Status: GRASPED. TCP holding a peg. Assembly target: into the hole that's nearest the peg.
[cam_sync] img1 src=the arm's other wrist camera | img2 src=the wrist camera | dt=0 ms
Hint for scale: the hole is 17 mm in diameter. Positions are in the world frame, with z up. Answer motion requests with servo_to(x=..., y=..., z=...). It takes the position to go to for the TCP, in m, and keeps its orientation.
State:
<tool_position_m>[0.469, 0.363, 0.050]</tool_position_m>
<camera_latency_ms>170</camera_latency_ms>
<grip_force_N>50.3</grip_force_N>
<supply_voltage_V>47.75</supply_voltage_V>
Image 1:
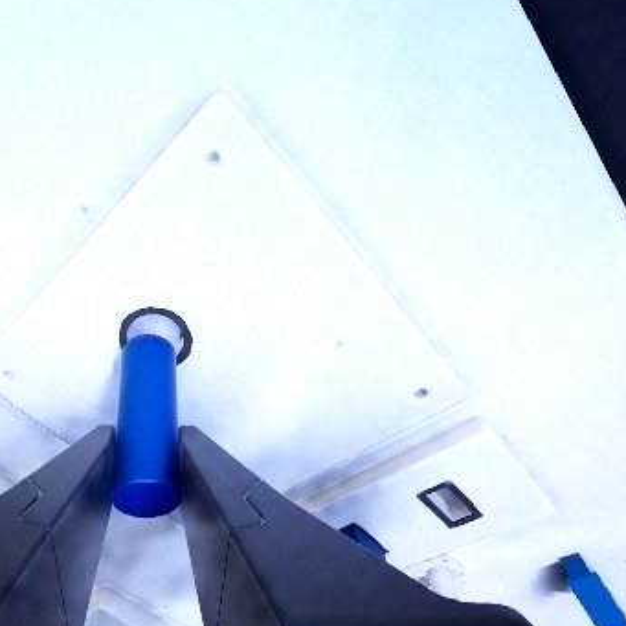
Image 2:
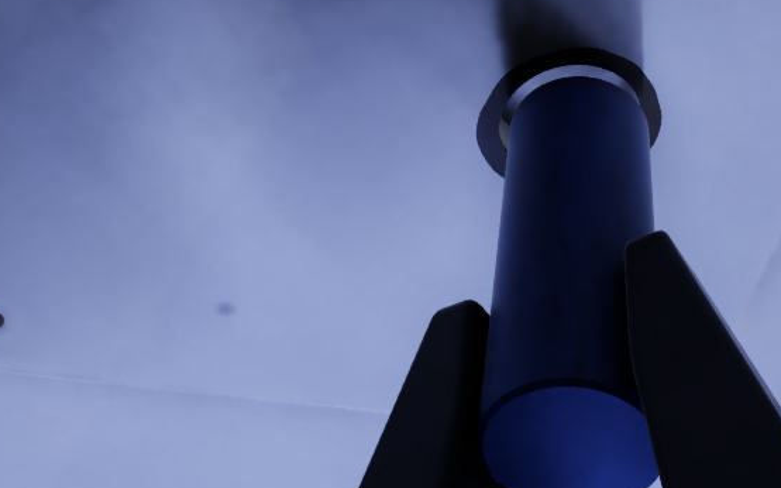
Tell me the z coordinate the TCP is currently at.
0.050
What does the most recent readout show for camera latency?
170 ms
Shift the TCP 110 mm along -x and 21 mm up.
servo_to(x=0.359, y=0.363, z=0.071)
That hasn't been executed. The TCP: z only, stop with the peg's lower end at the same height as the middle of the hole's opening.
servo_to(x=0.469, y=0.363, z=0.045)
